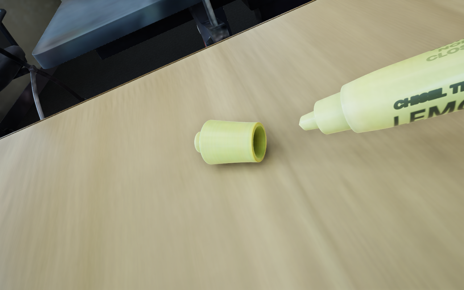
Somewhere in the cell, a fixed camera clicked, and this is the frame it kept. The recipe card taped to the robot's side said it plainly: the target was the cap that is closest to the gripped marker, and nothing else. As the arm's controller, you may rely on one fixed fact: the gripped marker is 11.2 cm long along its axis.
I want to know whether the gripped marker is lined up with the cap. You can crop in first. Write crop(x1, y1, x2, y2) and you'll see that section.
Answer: crop(210, 40, 390, 220)
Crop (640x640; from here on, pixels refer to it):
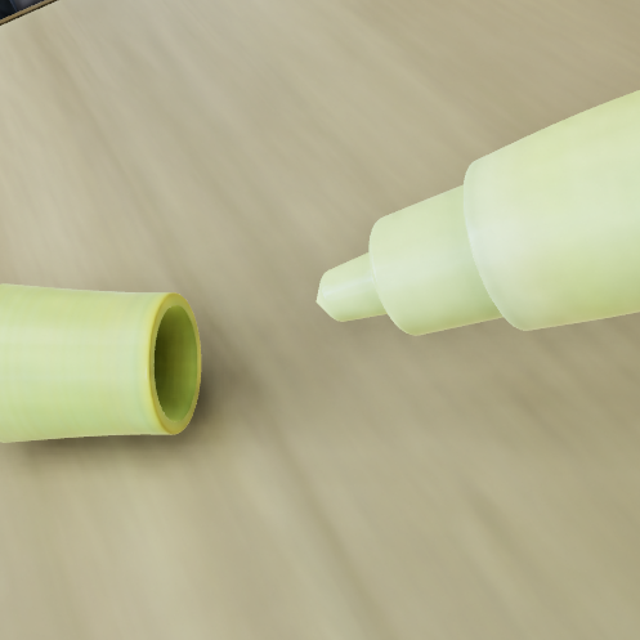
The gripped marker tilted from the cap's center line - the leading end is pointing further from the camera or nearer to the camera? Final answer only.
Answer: Further
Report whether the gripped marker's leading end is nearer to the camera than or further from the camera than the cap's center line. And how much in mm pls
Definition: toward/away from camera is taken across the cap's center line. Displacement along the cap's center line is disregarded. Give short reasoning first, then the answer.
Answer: Leading end at (316, 302), cap at (176, 363)
Gap along the axis ≈ 17.4 mm
Pushed straight in, it lands at (155, 305)
Its miss has a component of 21.1 px nearer to the camera
Scale that way ≈ 3.52 px/mm
Offset = 21.1 / 3.52 = 6.0 mm
Final answer: 6.0 mm nearer
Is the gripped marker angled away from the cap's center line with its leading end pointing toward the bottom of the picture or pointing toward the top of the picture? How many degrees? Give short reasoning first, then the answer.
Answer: Leading end at (316, 302)
20 mm back along its center line: (511, 242)
If it were straight, that would be at (530, 297)
The difference has a component of 53.3 px toward the top of the picture
At about 11.07 px/mm, that's 53.3 / 11.07 = 4.8 mm
Its rear end leans asin(4.8 / 20) = 14° that way, so its leading end points toward the bottom of the picture
Final answer: 14 deg down
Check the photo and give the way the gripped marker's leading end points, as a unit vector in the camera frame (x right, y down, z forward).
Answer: [-0.75, 0.23, 0.62]
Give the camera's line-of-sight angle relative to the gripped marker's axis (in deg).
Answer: 63
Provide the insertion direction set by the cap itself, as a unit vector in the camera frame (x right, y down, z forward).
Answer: [-0.90, 0.00, 0.45]
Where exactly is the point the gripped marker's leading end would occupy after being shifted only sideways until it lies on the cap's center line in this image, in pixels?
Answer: (332, 363)
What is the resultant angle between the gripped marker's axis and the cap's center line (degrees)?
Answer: 19
